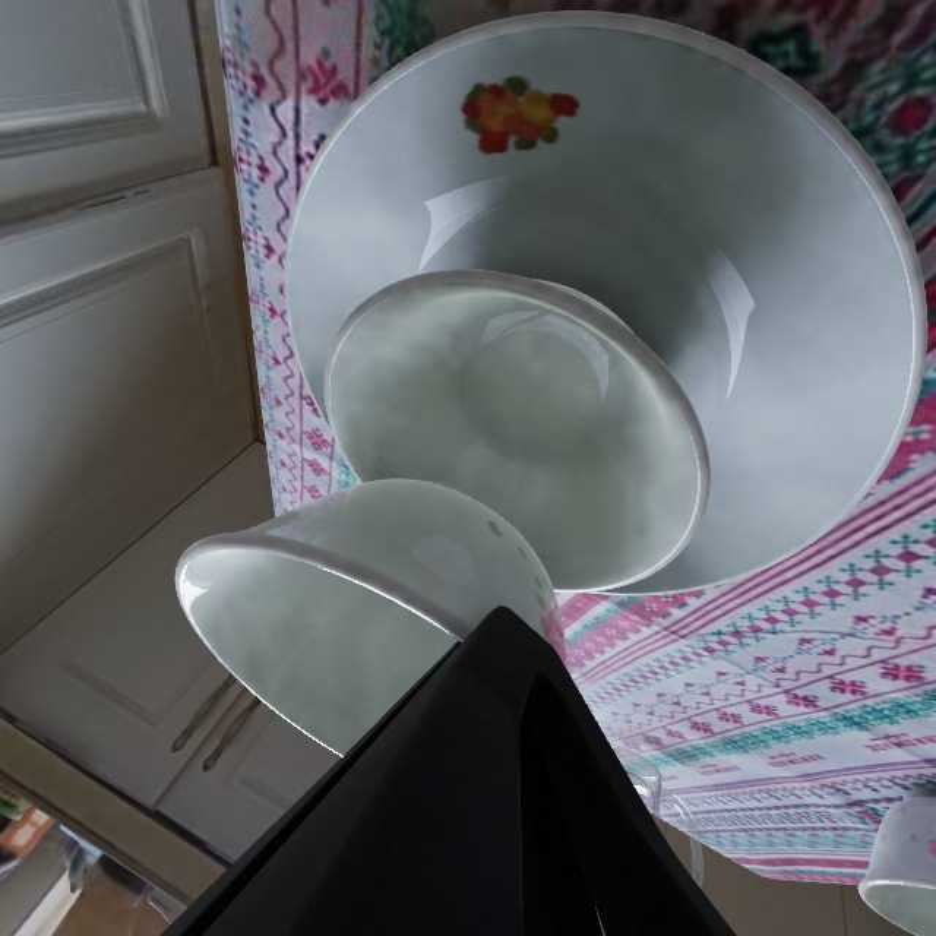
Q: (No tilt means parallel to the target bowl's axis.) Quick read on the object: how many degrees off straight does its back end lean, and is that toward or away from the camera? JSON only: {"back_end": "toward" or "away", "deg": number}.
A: {"back_end": "toward", "deg": 5}
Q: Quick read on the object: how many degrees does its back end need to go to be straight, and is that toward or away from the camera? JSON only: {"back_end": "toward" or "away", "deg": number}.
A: {"back_end": "away", "deg": 5}
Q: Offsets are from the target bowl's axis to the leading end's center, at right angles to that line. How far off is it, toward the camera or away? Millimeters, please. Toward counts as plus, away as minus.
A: -33.7 mm
